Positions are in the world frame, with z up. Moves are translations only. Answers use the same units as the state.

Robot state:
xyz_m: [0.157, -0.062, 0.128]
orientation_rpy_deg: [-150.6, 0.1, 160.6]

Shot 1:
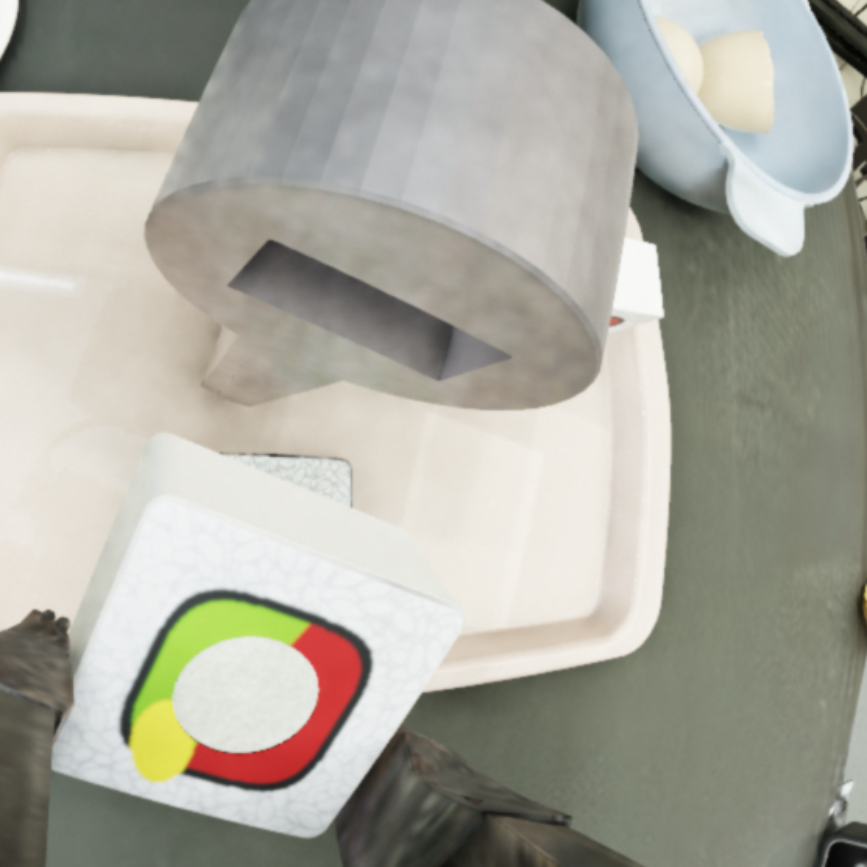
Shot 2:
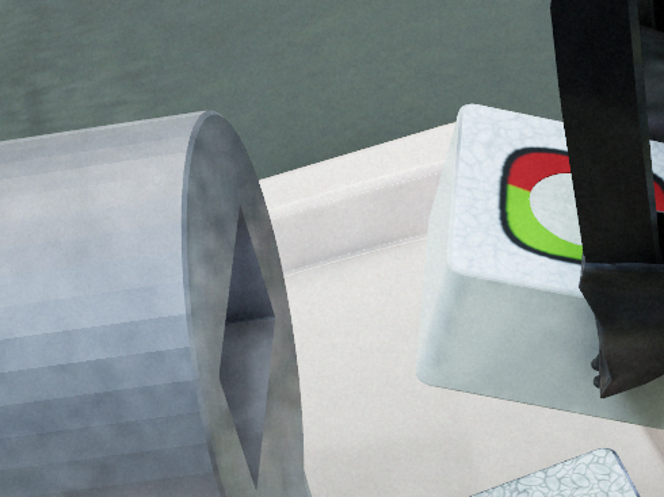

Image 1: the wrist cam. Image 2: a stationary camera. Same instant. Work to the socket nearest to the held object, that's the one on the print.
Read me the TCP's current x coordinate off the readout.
0.157 m
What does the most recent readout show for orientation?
[-150.6, 0.1, 160.6]
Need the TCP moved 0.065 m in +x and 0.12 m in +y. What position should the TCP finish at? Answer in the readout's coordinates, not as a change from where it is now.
[0.222, 0.058, 0.128]
